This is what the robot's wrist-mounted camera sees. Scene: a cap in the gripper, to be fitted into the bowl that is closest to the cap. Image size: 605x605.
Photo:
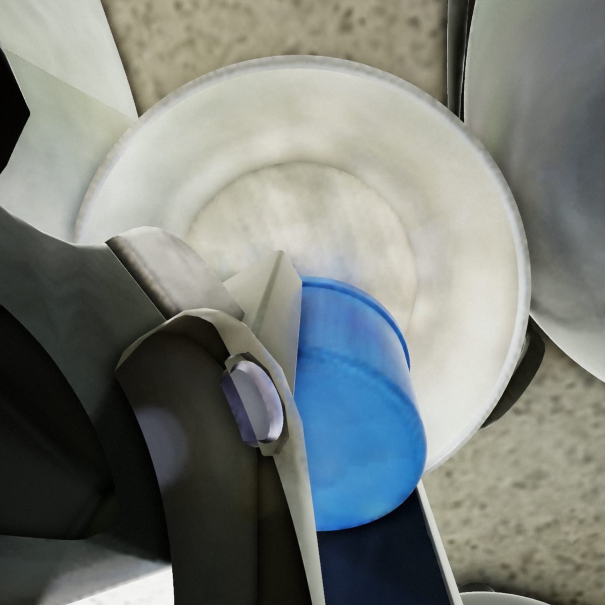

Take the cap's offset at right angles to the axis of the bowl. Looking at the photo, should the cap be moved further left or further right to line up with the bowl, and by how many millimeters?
Further left, 4.8 mm

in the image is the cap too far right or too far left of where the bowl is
too far right
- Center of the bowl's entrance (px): (290, 313)
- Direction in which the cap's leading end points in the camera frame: [0.14, -0.43, 0.89]
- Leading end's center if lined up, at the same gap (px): (289, 320)
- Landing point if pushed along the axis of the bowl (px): (309, 351)
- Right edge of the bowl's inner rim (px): (521, 322)

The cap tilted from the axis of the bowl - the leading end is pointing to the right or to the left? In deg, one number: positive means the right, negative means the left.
4

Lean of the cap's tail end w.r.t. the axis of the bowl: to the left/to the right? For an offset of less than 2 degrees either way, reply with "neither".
Left
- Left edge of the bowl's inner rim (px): (74, 304)

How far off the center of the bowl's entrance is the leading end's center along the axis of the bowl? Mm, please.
Can't tell exactly from nearly end-on: roughly 6 to 17 mm. A look from the side would help.
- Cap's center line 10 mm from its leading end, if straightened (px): (310, 380)

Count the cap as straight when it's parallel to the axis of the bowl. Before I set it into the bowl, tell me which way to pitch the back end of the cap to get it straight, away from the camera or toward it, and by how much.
Toward the camera by 14°

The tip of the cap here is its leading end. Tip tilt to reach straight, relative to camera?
14° away from the camera.
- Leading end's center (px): (309, 362)

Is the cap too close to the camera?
No.
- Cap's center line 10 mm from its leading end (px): (306, 391)
